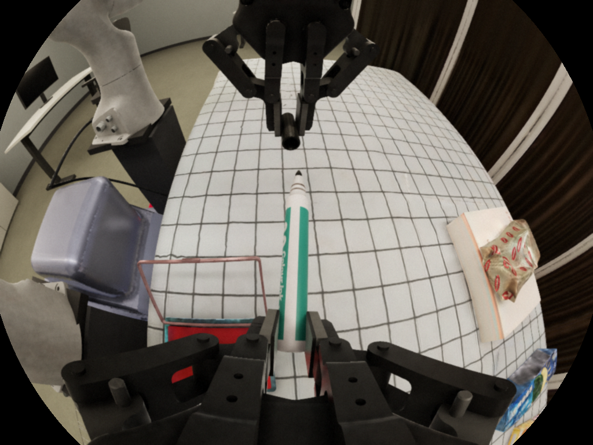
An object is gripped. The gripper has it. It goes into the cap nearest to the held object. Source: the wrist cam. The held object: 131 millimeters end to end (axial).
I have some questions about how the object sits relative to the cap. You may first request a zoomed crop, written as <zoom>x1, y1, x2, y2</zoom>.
<zoom>260, 120, 360, 220</zoom>
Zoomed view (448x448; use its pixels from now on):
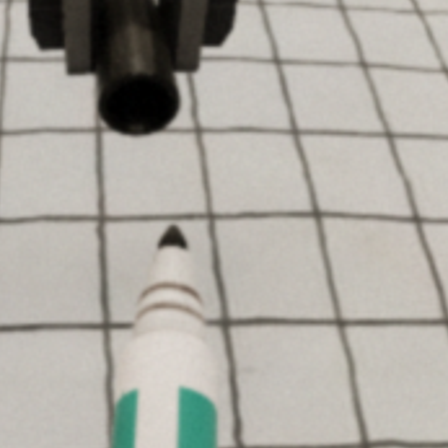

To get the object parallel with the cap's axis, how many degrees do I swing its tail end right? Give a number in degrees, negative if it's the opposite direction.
8

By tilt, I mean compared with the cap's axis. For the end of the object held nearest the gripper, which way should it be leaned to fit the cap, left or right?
right

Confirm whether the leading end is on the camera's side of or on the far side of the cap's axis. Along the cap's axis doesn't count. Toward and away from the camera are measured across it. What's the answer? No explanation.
far side

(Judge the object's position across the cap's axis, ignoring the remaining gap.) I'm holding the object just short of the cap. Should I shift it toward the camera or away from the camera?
I should shift it toward the camera.
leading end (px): (173, 226)
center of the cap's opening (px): (139, 106)
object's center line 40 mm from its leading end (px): (165, 409)
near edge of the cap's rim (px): (135, 81)
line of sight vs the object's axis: 45 deg
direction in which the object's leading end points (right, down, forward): [0.04, -0.86, 0.51]
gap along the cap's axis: 26 mm
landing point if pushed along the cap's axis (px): (158, 135)
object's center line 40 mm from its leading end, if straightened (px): (203, 409)
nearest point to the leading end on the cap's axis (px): (153, 197)
